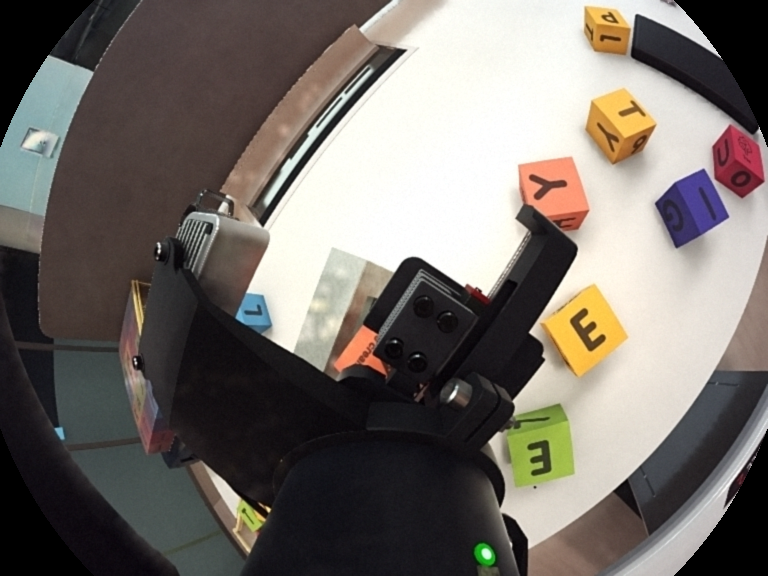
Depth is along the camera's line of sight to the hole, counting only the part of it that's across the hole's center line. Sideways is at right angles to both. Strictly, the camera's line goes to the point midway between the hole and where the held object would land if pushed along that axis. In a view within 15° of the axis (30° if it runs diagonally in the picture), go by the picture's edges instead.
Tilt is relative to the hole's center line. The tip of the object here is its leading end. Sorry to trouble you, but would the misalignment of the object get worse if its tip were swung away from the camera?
Yes

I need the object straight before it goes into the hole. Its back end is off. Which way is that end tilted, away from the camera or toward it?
Toward the camera.

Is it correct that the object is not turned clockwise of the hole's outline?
No

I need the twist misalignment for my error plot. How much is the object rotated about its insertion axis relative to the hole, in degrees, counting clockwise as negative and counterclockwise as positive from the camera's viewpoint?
-4.6°

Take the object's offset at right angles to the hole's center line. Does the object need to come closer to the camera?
No.

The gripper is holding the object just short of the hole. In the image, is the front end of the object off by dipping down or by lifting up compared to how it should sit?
up
